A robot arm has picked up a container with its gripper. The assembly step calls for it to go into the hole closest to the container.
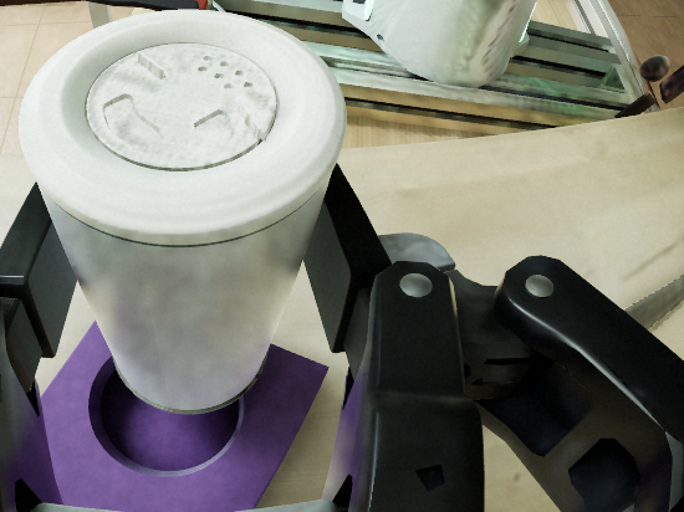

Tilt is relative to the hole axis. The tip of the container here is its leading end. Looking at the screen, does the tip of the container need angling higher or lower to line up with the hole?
Higher

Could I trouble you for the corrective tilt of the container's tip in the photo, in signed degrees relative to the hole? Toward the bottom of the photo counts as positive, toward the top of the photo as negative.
-10°

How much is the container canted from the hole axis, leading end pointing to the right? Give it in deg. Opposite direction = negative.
-1

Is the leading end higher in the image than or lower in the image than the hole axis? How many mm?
21.8 mm higher

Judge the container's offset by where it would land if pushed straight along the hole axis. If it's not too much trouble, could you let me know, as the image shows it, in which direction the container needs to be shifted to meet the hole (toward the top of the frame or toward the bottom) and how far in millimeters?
Toward the bottom of the frame, 21.8 mm

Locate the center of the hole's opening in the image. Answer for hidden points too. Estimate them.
(165, 405)

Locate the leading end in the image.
(189, 342)

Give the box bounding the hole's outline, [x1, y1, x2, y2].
[88, 335, 243, 477]

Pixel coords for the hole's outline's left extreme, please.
(88, 403)

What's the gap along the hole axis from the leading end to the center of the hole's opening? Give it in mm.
Can't tell exactly when looking along the axis: roughly 0 to 12 mm. A look from the side would settle it.

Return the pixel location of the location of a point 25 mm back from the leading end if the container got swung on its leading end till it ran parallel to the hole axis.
(187, 327)

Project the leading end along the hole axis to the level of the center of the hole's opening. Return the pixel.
(190, 346)

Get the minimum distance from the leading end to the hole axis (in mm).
23.5
